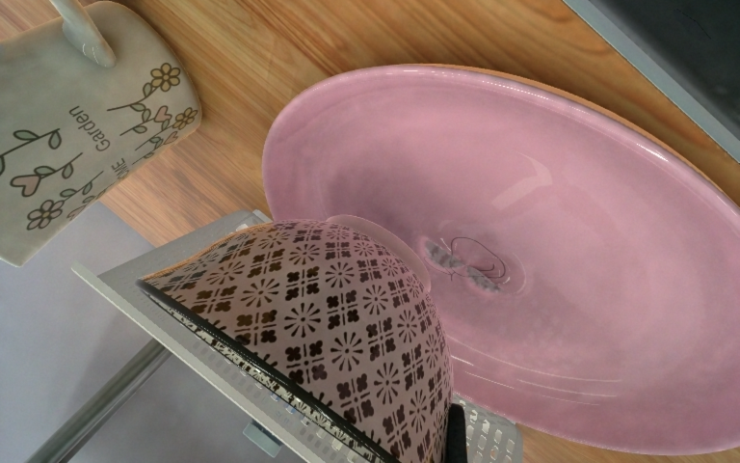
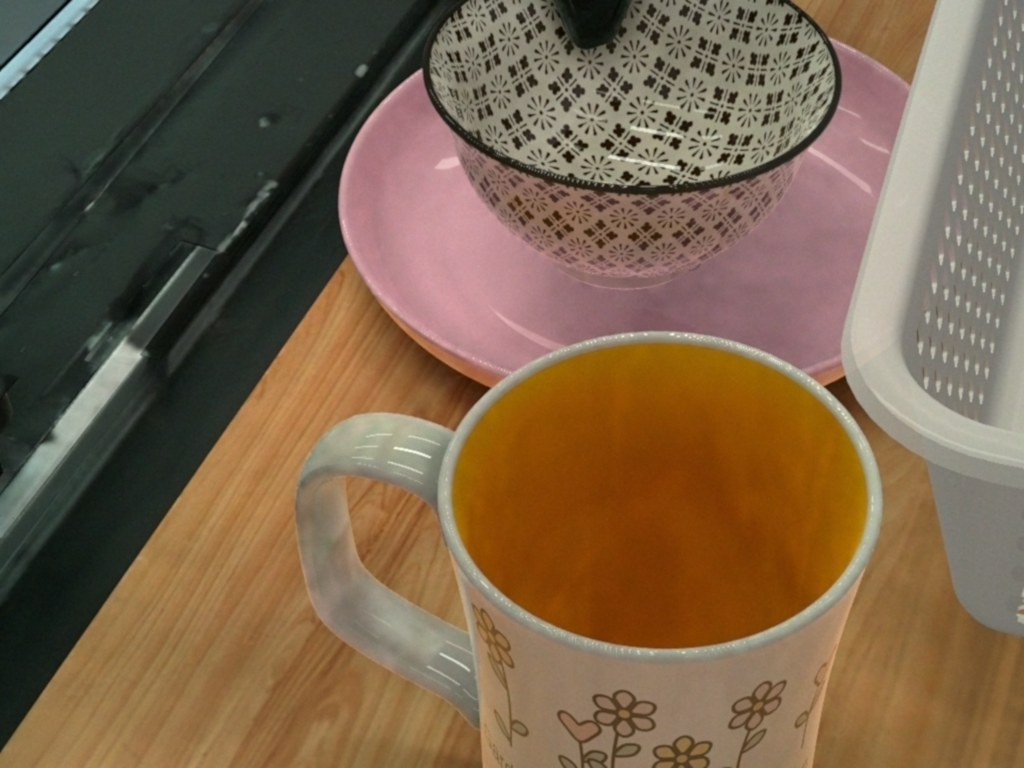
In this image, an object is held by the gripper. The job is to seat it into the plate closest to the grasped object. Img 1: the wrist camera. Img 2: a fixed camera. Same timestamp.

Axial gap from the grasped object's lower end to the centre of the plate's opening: 3.7 mm
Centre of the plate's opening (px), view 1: (444, 304)
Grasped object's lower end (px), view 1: (375, 258)
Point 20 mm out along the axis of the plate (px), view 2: (652, 125)
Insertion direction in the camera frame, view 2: [0.04, 0.71, 0.70]
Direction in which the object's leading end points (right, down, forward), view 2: [-0.01, 0.73, 0.68]
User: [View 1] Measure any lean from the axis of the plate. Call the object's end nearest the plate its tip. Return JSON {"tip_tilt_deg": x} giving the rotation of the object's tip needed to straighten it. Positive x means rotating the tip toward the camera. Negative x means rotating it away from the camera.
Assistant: {"tip_tilt_deg": -2}
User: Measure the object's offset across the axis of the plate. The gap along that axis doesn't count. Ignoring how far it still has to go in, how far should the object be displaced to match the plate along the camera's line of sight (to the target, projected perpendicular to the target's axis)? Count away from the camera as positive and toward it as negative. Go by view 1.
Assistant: +6.6 mm
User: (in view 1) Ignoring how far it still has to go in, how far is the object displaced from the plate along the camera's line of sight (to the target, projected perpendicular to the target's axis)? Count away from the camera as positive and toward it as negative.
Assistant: -6.6 mm
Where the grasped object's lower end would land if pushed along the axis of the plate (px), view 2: (620, 245)
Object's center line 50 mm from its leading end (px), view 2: (629, 97)
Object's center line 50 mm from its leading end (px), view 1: (302, 364)
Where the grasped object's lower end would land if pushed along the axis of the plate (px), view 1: (380, 252)
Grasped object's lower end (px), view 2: (620, 236)
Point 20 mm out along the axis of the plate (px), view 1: (422, 343)
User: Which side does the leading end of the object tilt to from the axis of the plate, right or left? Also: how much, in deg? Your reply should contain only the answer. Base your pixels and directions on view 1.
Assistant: Left, 2°
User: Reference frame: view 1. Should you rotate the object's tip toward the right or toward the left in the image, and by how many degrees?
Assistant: Toward the right, 2°
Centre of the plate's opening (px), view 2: (651, 176)
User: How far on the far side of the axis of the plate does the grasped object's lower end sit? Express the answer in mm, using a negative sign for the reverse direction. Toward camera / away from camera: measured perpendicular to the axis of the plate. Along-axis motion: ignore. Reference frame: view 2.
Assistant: -33.7
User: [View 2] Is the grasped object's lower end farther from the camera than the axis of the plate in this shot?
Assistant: No
